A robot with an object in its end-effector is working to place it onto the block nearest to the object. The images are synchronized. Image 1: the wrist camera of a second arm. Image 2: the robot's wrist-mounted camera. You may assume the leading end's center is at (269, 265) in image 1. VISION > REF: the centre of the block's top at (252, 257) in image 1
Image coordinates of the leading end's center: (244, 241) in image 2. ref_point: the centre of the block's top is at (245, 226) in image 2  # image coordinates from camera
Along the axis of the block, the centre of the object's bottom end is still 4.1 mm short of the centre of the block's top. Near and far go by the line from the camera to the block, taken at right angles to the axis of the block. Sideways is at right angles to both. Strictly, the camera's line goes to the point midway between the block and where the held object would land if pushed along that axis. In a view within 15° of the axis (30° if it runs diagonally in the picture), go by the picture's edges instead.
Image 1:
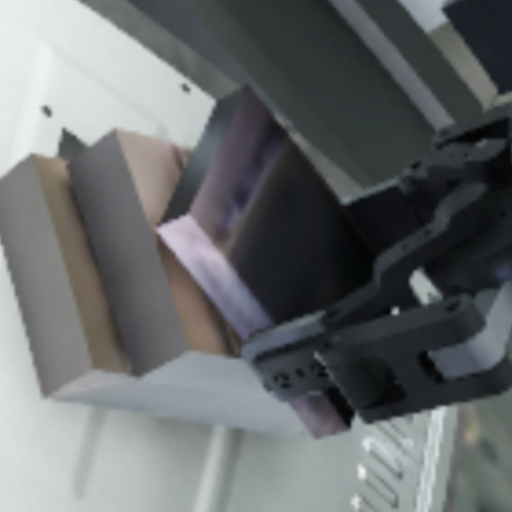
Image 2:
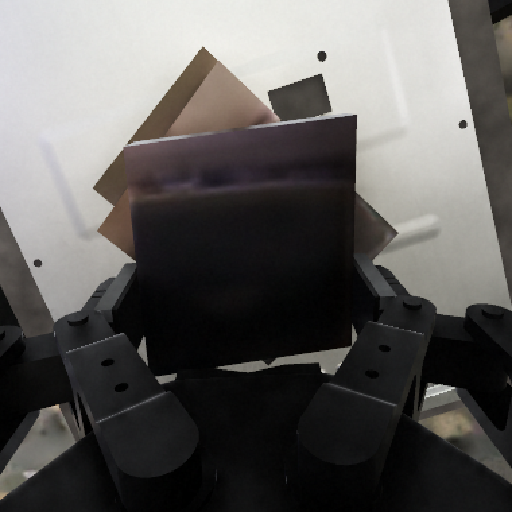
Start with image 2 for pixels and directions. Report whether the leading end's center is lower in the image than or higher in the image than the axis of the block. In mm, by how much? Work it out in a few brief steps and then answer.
Leading end at (244, 241), block at (245, 226)
Gap along the axis ≈ 4.1 mm
Pushed straight on, it lands at (244, 239)
Its miss has a component of 12.6 px toward the bottom of the picture
Scale that way ≈ 2.61 px/mm
Offset = 12.6 / 2.61 = 4.8 mm
=> 4.8 mm lower
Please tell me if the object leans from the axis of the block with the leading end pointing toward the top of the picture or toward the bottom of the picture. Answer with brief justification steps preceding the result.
Leading end at (244, 241)
10 mm back along its center line: (244, 251)
If it were straight, that would be at (244, 248)
The difference has a component of 2.5 px toward the bottom of the picture
At about 2.83 px/mm, that's 2.5 / 2.83 = 0.9 mm
Its rear end leans asin(0.9 / 10) = 5° that way, so its leading end points toward the top of the picture
=> up
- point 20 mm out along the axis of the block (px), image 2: (245, 238)
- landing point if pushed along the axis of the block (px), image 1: (261, 270)
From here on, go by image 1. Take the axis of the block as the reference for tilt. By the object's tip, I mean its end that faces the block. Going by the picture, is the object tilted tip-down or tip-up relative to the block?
tip-up
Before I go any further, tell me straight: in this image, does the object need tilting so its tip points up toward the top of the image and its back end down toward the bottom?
No
